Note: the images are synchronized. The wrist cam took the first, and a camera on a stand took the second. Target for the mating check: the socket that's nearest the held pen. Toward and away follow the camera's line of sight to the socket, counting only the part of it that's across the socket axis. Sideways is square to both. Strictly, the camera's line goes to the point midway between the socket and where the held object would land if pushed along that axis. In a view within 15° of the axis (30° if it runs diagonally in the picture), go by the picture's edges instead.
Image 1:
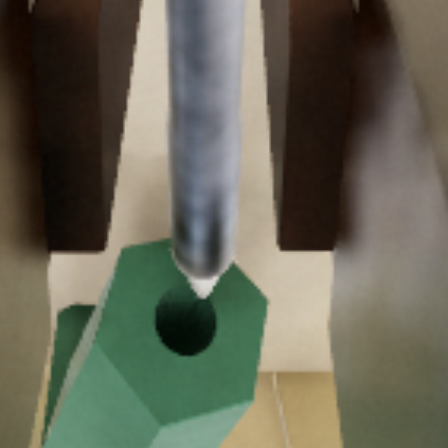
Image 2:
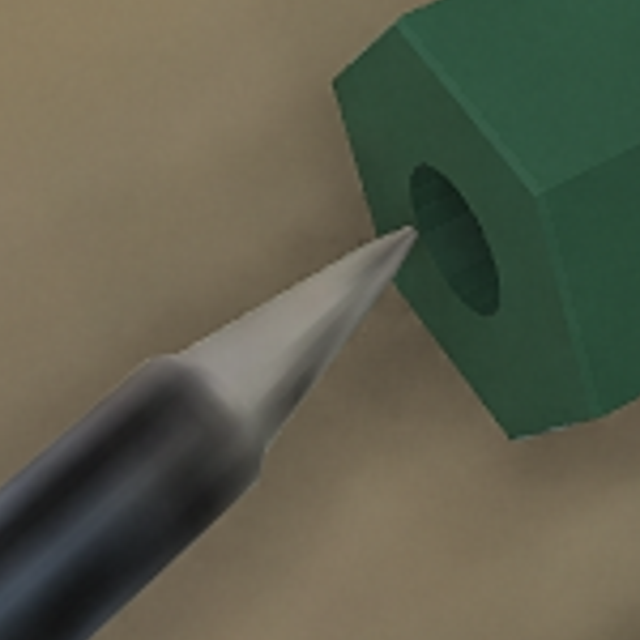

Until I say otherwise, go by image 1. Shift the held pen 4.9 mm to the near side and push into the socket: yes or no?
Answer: No. Swing the held pen's tail end 12° right and 11° to the far side, pivoting on its leading end. Then make that move, and push it straight in.
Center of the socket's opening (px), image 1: (185, 319)
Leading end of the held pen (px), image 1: (203, 295)
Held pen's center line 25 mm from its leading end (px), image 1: (203, 233)
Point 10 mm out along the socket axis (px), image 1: (201, 294)
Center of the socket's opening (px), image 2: (454, 240)
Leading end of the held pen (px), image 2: (411, 231)
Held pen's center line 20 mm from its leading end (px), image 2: (207, 415)
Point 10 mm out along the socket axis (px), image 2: (329, 303)
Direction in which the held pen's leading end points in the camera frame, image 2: [0.65, -0.56, 0.52]
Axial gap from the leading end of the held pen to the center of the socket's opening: 0.9 mm
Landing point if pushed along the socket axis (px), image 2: (423, 226)
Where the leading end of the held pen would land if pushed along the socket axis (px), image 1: (201, 297)
